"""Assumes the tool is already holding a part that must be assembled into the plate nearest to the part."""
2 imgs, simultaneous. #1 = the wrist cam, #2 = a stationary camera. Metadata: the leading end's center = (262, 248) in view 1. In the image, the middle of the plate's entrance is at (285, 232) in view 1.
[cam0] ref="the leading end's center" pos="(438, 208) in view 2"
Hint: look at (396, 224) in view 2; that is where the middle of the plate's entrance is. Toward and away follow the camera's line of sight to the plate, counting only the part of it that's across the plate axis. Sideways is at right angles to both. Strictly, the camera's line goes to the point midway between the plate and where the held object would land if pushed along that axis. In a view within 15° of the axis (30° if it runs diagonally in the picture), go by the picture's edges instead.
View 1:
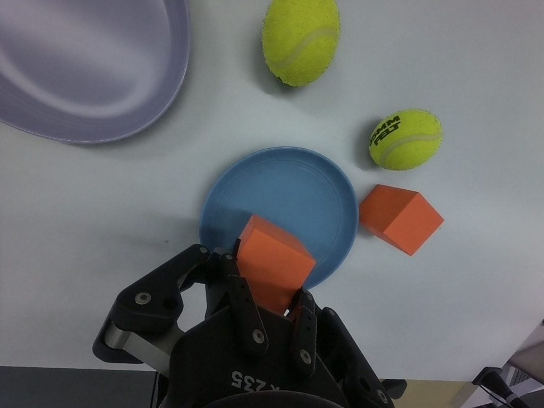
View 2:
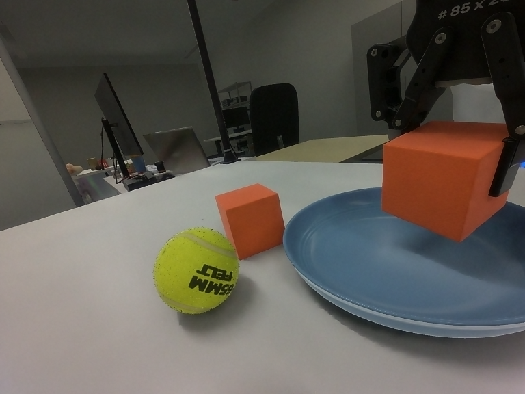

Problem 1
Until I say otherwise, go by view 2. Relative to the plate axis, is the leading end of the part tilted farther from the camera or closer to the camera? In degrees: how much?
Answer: farther, 9 deg

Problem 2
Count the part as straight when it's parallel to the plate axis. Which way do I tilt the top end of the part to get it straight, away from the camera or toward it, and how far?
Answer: Away from the camera, 9 degrees

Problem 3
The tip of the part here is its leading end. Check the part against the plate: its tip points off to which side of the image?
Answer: Left

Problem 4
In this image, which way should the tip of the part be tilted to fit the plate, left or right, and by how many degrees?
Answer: Right, 3 degrees

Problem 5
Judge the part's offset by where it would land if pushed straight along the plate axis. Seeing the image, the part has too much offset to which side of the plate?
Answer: The right

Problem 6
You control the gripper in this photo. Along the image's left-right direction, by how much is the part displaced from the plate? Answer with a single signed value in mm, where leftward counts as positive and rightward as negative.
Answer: -29.3 mm

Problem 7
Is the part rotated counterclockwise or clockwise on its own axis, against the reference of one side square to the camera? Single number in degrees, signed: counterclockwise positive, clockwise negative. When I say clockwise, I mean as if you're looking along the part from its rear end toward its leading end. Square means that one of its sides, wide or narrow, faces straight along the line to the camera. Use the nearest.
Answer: -24
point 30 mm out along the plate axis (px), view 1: (292, 244)
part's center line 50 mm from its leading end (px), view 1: (266, 269)
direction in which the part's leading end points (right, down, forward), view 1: [-0.12, -0.12, 0.99]
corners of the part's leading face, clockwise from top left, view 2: (380, 210), (423, 183), (505, 205), (459, 243)
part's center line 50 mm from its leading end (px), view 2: (447, 151)
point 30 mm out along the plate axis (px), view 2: (395, 192)
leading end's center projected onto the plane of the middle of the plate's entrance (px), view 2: (437, 220)
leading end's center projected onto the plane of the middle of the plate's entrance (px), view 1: (261, 243)

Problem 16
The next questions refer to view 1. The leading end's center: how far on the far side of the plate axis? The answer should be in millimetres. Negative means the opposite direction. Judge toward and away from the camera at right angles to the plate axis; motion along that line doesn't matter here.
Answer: +2.2
